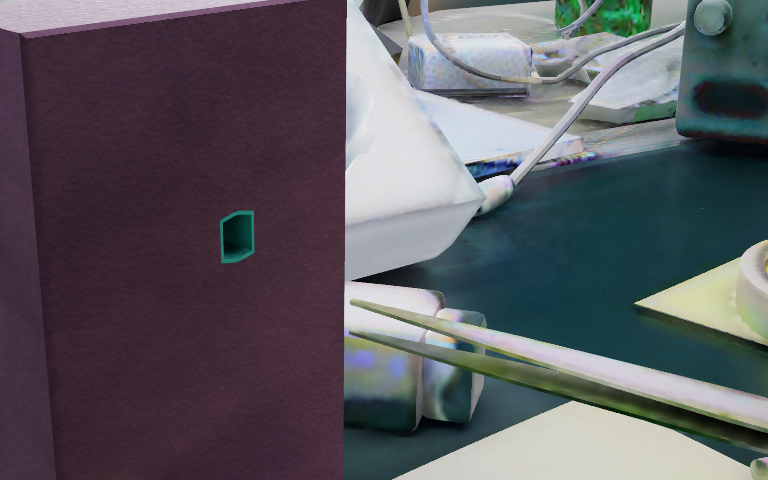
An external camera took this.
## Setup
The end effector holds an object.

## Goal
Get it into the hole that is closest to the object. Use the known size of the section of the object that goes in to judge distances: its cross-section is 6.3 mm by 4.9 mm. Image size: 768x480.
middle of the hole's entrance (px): (237, 236)
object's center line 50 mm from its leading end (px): (645, 393)
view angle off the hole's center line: 44 deg
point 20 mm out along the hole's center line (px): (317, 266)
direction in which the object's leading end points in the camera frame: [-0.89, -0.20, 0.42]
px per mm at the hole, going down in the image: 5.7
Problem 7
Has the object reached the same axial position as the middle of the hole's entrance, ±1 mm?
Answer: no
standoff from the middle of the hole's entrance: 25.3 mm
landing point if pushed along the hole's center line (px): (248, 275)
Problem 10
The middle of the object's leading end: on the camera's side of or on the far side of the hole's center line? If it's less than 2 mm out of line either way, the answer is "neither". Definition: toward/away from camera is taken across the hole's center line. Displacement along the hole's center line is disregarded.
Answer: far side
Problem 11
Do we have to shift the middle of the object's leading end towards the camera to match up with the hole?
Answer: yes
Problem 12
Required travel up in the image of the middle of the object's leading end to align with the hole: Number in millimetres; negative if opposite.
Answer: +5.7
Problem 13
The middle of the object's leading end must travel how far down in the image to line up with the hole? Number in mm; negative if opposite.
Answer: -5.7
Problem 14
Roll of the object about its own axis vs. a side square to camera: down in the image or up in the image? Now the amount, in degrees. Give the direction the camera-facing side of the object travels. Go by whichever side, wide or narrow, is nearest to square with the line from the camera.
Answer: down, 27 deg
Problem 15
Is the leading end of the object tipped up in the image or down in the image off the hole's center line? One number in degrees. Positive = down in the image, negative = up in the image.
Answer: +6
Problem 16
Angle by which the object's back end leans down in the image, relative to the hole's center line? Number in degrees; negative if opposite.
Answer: -6
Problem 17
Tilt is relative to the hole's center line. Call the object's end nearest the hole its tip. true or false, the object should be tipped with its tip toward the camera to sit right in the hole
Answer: false
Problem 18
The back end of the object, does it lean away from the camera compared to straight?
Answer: Yes
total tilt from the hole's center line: 15 deg
